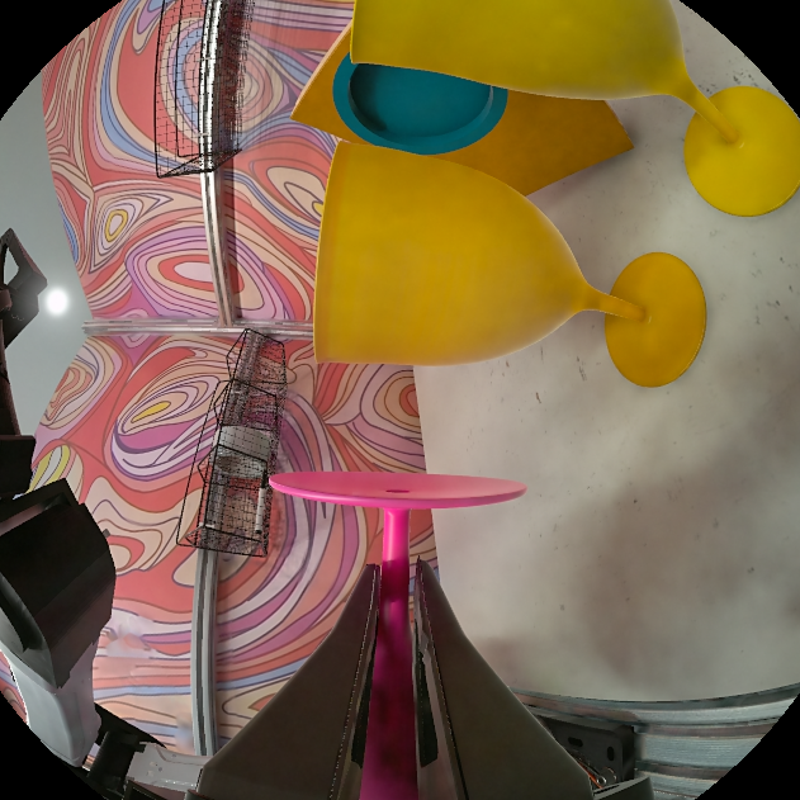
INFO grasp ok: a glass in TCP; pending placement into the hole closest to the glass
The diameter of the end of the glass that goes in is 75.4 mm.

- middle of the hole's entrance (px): (420, 97)
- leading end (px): (398, 480)
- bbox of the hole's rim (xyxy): [347, 38, 492, 146]
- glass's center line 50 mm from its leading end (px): (393, 628)
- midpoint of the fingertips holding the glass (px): (397, 575)
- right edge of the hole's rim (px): (491, 103)
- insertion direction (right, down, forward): [0.03, -0.99, 0.11]
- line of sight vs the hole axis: 31°
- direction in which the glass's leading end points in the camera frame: [0.03, -0.99, 0.13]
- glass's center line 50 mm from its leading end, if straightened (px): (393, 627)
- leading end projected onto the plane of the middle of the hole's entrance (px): (411, 87)
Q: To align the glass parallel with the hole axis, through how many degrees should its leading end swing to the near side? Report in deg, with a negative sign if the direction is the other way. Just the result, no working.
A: +1
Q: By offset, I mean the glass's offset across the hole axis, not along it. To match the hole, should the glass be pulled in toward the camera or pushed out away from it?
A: Pushed out
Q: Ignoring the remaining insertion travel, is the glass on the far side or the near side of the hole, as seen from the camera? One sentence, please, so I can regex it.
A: It is on the near side.
